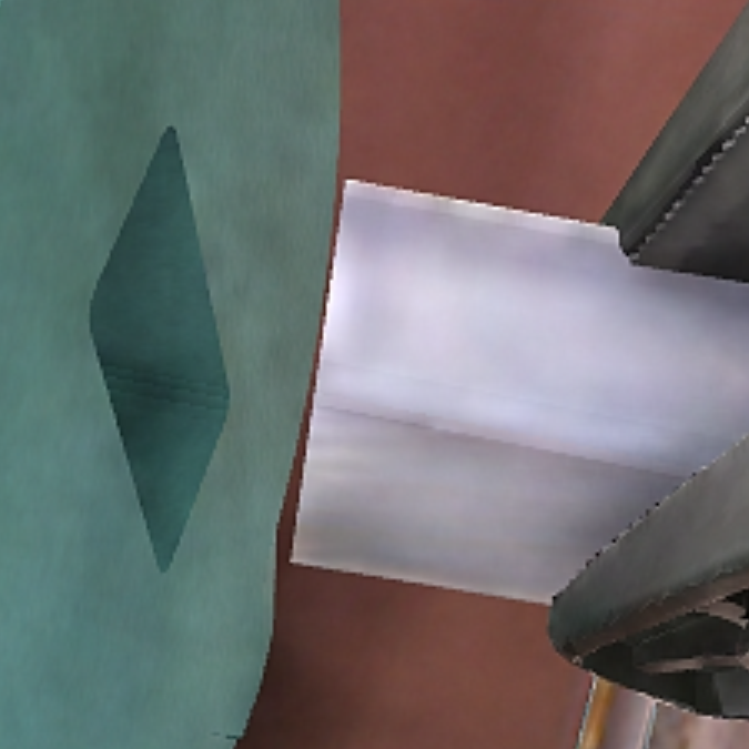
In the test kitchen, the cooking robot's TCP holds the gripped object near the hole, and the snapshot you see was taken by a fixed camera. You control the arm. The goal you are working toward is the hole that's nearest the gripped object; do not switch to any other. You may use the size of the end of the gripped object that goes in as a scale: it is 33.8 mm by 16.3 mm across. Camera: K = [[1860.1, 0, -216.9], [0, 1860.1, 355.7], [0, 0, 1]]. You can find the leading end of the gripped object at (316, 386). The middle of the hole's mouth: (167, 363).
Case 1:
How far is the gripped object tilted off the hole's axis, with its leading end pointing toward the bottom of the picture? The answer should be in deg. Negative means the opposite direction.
2

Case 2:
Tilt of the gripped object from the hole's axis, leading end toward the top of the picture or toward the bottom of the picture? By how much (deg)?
down, 2 degrees

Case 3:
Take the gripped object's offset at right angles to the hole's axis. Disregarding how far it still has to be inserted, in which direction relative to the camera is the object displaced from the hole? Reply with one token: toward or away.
toward

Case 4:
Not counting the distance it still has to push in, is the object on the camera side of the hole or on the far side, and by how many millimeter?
On the camera side, 3 mm.

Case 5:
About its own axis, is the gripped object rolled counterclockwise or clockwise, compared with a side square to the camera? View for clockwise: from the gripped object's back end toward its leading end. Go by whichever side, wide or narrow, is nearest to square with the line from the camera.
clockwise

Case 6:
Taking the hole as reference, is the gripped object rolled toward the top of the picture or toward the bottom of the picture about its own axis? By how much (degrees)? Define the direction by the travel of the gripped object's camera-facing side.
down, 9 degrees

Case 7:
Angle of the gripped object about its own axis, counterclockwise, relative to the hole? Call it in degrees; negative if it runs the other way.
9

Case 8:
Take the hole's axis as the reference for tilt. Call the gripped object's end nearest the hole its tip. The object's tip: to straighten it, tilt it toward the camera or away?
Away, by 13°.

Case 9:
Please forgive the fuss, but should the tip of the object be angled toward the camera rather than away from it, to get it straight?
No

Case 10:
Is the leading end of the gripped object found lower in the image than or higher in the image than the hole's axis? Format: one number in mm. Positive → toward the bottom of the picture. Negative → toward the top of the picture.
0
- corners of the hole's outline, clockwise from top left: (172, 112), (232, 403), (163, 584), (84, 311)
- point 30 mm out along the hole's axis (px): (585, 438)
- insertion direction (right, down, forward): [-0.86, -0.17, 0.48]
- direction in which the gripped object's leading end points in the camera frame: [-0.95, -0.14, 0.28]
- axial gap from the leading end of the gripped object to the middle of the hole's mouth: 12 mm
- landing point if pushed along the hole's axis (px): (157, 358)
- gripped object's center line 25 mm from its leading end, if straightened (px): (695, 454)
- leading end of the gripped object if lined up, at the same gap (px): (323, 391)
